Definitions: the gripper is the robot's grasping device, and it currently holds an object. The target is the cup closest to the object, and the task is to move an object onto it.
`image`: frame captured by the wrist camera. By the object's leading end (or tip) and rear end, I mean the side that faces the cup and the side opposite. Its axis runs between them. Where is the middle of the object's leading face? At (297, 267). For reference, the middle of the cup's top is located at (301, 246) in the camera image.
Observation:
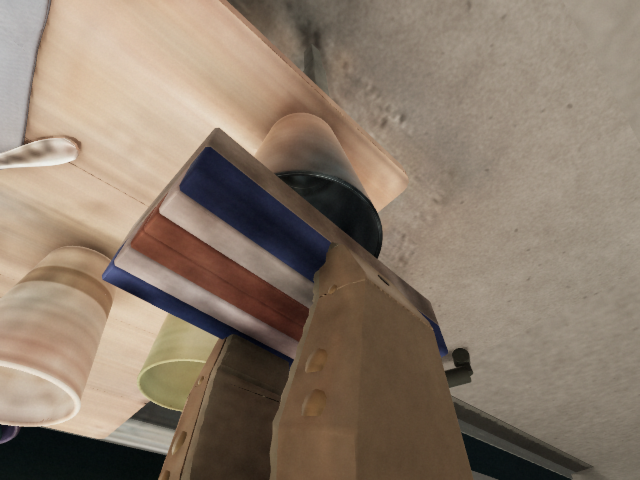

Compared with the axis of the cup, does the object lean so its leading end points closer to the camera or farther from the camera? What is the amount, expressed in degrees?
1 deg farther
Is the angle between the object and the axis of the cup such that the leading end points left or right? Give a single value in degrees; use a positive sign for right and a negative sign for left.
1
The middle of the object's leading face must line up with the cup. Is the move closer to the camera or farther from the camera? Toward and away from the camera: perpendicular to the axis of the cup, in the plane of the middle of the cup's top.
closer
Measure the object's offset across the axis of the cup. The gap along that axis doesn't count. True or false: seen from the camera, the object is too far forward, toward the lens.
False
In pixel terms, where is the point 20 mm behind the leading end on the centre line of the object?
(297, 301)
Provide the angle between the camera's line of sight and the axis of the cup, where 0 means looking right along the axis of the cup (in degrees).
41
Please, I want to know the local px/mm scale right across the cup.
2.2
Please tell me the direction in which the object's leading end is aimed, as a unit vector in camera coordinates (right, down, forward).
[-0.03, -0.62, 0.78]
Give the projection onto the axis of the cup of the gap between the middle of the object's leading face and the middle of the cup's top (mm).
7.5
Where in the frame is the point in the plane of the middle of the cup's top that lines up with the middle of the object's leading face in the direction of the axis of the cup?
(297, 255)
